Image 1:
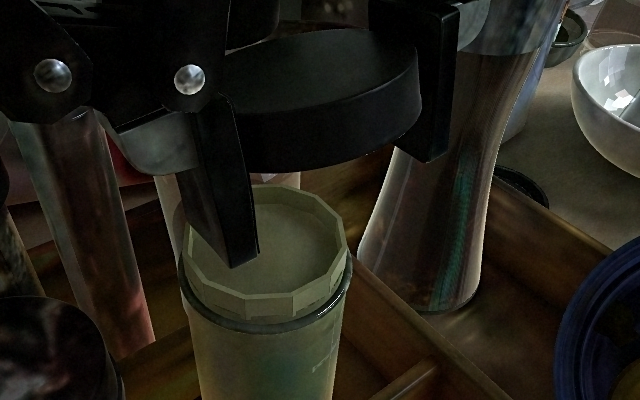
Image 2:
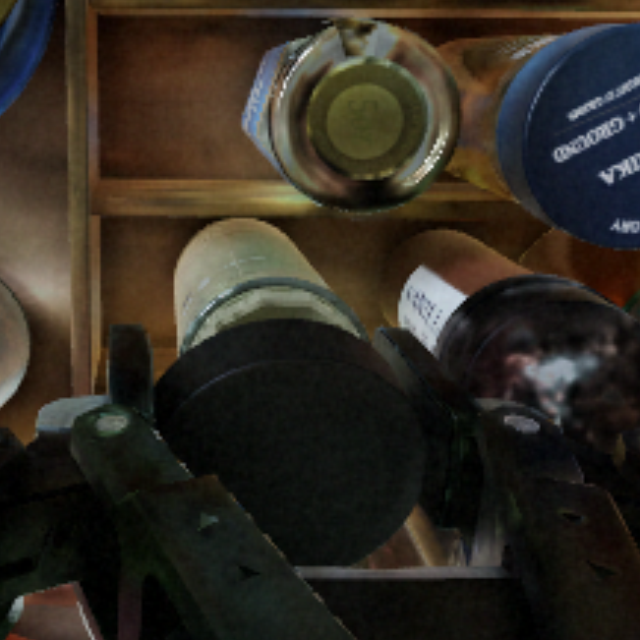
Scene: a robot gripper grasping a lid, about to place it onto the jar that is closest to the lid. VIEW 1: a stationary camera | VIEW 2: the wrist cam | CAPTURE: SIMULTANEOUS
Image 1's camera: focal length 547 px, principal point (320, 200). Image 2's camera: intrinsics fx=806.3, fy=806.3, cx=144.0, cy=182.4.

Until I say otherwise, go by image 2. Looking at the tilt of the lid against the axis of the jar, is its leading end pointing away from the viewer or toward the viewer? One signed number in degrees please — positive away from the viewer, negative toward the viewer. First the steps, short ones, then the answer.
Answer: Leading end at (272, 434)
10 mm back along its center line: (284, 472)
If it were straight, that would be at (280, 459)
The difference has a component of 14.4 px away from the viewer
At about 5.48 px/mm, that's 14.4 / 5.48 = 2.6 mm
Its rear end leans asin(2.6 / 10) = 15° that way, so its leading end points toward the viewer
Final answer: -15
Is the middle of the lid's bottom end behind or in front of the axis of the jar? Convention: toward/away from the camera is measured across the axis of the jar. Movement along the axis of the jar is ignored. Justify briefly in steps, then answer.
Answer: Image 2: leading end at (272, 434), jar at (281, 389)
Image 1: leading end at (308, 116), jar at (265, 235)
Let g be the gap along the axis, d the offset away from image 2's camera, and s the offset to the right in image 2
s ≈ -4.9 mm
In image 2 it looks 6.9 mm out along the axis: 0.39 g + 0.92 d + 0.03 s = 6.9
In image 1 it looks 26.1 mm out along the axis: 0.71 g + 0.42 d - 0.56 s = 26.1
Solving: g = 37.9 mm, d = -8.4 mm
Final answer: In front
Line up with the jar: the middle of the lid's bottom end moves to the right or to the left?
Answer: Right
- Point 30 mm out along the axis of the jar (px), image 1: (264, 142)
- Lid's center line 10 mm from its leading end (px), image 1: (300, 73)
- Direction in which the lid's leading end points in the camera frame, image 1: [0.16, 0.84, 0.52]
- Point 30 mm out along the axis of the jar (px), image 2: (304, 448)
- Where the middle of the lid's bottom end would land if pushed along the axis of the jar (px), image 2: (249, 362)
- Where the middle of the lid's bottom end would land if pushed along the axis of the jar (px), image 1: (302, 237)
